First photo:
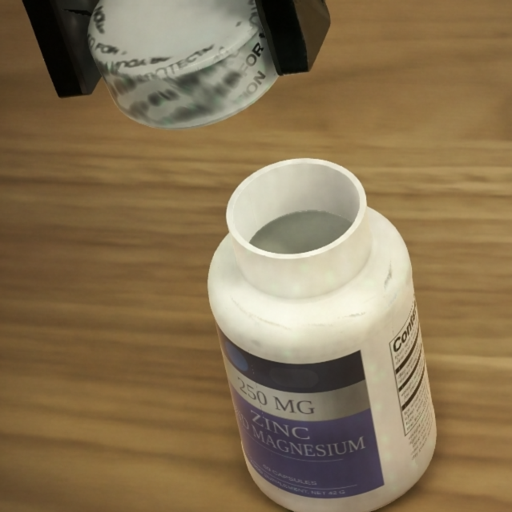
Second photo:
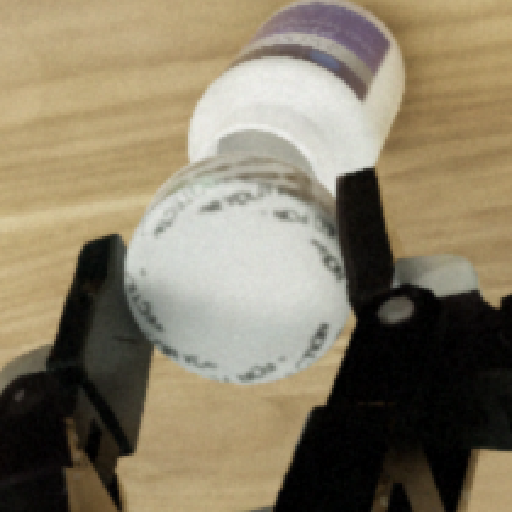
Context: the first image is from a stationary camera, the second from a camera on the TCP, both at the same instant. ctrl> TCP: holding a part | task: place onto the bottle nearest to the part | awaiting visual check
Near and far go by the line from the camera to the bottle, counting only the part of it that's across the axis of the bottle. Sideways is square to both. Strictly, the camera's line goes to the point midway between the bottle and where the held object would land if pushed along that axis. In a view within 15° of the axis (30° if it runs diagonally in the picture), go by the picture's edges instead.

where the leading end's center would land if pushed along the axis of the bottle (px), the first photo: (235, 226)
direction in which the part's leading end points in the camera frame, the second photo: [0.18, -0.37, 0.91]
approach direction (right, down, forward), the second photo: [0.32, -0.40, 0.86]
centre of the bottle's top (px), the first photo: (295, 207)
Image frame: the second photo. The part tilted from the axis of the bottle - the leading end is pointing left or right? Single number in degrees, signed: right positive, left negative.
-6
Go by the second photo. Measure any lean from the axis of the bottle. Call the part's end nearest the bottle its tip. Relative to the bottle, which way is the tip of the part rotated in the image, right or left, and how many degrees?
Left, 6 degrees
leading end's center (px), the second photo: (246, 246)
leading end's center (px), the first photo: (202, 68)
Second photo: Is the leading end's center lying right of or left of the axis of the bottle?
right
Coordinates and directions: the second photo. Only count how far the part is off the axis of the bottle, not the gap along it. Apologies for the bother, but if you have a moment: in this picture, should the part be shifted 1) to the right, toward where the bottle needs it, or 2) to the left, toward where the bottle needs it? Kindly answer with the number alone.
2
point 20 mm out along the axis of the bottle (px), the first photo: (283, 142)
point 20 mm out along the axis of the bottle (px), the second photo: (233, 224)
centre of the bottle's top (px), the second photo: (256, 186)
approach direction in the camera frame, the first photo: [0.11, 0.69, 0.72]
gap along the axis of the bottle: 47 mm
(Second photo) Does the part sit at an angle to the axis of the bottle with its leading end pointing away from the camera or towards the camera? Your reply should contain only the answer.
away
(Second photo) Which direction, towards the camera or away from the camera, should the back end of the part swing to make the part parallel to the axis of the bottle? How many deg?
away, 6°
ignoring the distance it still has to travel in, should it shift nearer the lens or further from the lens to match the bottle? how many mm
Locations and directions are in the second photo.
further from the lens, 13 mm
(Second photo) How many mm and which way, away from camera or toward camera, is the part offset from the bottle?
13 mm toward the camera.
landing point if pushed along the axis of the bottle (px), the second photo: (300, 151)
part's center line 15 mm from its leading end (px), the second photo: (236, 283)
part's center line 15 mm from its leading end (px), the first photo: (179, 14)
